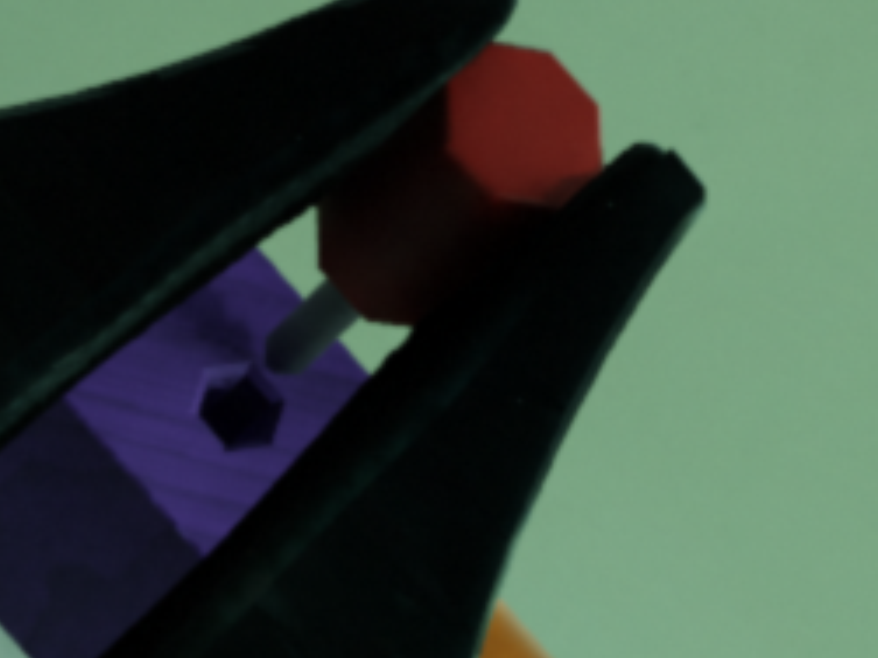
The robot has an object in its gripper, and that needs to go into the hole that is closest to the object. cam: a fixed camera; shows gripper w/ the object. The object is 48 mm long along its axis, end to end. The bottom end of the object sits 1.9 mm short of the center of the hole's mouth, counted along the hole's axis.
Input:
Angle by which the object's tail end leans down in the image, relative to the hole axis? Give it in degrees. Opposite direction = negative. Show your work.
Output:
Leading end at (275, 363)
30 mm back along its center line: (423, 220)
If it were straight, that would be at (396, 243)
The difference has a component of 27.2 px up in the image
At about 12.72 px/mm, that's 27.2 / 12.72 = 2.1 mm
Its tail end leans asin(2.1 / 30) = 4° that way, so its leading end points down in the image
Final answer: -4
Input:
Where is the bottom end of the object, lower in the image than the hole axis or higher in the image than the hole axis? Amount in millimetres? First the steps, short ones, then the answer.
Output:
Leading end at (275, 363), hole at (237, 406)
Gap along the axis ≈ 1.9 mm
Pushed straight in, it lands at (268, 369)
Its miss has a component of 39.8 px up in the image
Scale that way ≈ 11.69 px/mm
Offset = 39.8 / 11.69 = 3.4 mm
Final answer: Higher, 3.4 mm
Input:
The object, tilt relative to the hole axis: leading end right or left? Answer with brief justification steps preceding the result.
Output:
Leading end at (275, 363)
30 mm back along its center line: (423, 220)
If it were straight, that would be at (396, 243)
The difference has a component of 27.7 px right
At about 12.85 px/mm, that's 27.7 / 12.85 = 2.2 mm
Its tail end leans asin(2.2 / 30) = 4° that way, so its leading end points left
Final answer: Left
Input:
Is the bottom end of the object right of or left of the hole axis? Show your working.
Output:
Leading end at (275, 363), hole at (237, 406)
Gap along the axis ≈ 1.9 mm
Pushed straight in, it lands at (268, 369)
Its miss has a component of 30.2 px right
Scale that way ≈ 11.83 px/mm
Offset = 30.2 / 11.83 = 2.6 mm
Final answer: Right
